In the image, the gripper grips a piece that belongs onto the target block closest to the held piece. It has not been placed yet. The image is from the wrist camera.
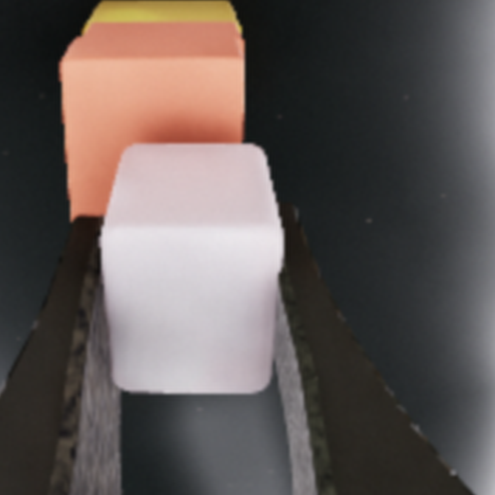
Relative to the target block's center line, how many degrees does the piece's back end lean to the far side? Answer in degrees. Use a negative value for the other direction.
0
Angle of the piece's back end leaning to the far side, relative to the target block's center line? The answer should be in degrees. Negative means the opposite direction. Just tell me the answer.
0
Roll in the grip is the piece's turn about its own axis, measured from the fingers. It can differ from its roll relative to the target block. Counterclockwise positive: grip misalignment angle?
-5°
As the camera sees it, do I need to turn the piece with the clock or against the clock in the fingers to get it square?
against
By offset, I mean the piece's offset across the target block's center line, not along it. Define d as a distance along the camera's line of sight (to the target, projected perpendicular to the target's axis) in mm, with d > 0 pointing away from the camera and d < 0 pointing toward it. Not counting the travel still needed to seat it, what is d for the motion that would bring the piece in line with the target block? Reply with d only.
-13.6
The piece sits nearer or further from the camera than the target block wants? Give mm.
Further, 13.6 mm.
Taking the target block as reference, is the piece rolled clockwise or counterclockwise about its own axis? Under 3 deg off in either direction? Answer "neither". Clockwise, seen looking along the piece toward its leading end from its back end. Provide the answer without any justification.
neither
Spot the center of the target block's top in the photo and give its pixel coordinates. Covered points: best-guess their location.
[153, 147]
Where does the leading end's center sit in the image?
[193, 220]
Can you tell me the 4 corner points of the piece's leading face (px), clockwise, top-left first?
[120, 141], [266, 141], [257, 290], [128, 289]
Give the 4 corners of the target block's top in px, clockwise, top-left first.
[58, 57], [246, 56], [239, 230], [70, 229]
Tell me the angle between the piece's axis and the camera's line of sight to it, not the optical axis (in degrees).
29
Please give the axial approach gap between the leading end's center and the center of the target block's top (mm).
2.7
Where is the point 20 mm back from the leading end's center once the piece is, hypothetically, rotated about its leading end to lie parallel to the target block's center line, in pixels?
[195, 278]
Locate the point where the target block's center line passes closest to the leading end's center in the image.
[152, 153]
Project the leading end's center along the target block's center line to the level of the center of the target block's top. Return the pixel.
[193, 213]
